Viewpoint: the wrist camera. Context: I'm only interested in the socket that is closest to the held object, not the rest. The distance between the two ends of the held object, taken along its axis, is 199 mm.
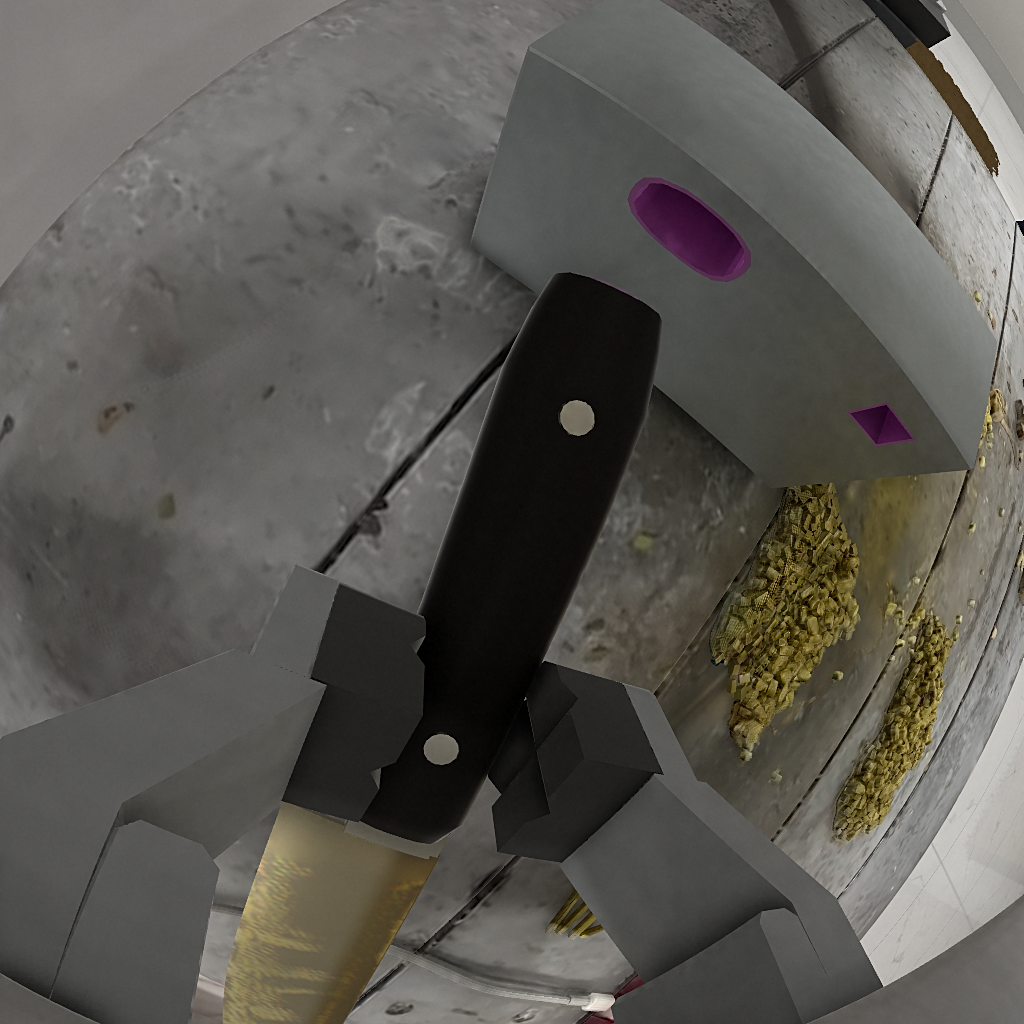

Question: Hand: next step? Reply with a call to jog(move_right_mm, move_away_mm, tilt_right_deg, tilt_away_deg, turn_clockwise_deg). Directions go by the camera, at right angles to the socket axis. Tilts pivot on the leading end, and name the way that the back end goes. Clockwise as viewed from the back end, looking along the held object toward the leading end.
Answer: jog(3.1, 2.9, -12, -3, 0)
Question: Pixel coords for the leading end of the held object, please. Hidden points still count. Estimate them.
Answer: x=613, y=295
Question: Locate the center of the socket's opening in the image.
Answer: x=688, y=230
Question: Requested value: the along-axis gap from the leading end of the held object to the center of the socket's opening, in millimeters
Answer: 20.6 mm
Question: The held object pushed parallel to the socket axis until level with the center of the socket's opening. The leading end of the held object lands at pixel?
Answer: x=679, y=208
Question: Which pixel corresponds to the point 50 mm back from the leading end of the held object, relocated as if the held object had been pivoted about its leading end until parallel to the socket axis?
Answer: x=381, y=622
